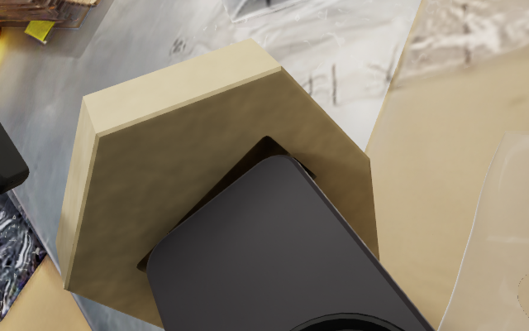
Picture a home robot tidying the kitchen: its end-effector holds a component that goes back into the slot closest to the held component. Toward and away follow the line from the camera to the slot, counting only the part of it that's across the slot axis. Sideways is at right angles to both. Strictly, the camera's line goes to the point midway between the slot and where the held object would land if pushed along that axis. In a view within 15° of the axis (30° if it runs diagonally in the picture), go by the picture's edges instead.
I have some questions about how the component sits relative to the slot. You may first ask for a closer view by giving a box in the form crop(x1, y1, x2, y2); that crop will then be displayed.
crop(70, 11, 390, 331)
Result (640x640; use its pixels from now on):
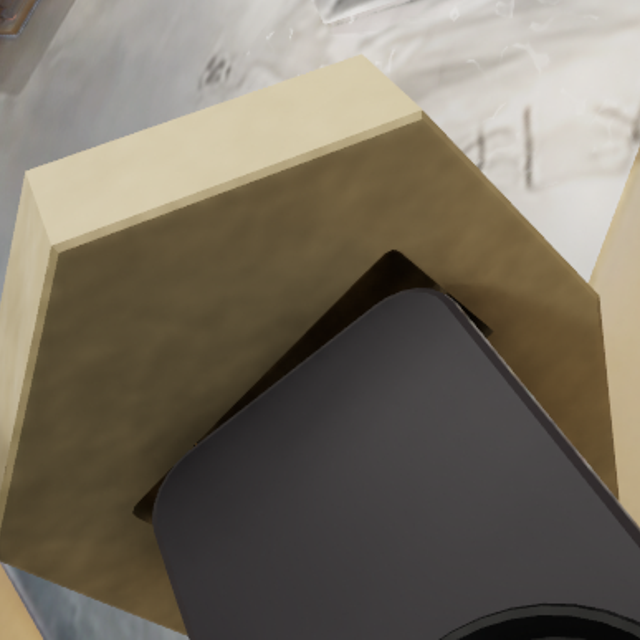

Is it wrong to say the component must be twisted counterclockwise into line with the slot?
No

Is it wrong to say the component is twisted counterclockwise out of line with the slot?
Yes
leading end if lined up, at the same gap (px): (316,421)

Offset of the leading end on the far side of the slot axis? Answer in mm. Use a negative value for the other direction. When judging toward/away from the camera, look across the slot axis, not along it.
-0.6

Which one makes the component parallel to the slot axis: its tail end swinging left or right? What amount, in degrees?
right, 1.1°
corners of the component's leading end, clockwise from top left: (156,467), (398,278), (470,368), (249,540)
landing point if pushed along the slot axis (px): (319,413)

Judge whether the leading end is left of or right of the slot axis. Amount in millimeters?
right, 0.8 mm
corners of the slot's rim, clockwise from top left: (393,243), (493,331), (247,572), (125,514)
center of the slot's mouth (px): (315,419)
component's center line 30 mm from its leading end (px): (414,585)
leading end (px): (320,415)
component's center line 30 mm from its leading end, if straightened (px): (420,585)

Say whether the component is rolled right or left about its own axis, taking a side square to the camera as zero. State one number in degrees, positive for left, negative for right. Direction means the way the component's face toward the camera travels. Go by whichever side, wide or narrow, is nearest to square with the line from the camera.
12.0
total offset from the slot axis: 1.0 mm
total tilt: 1.3°
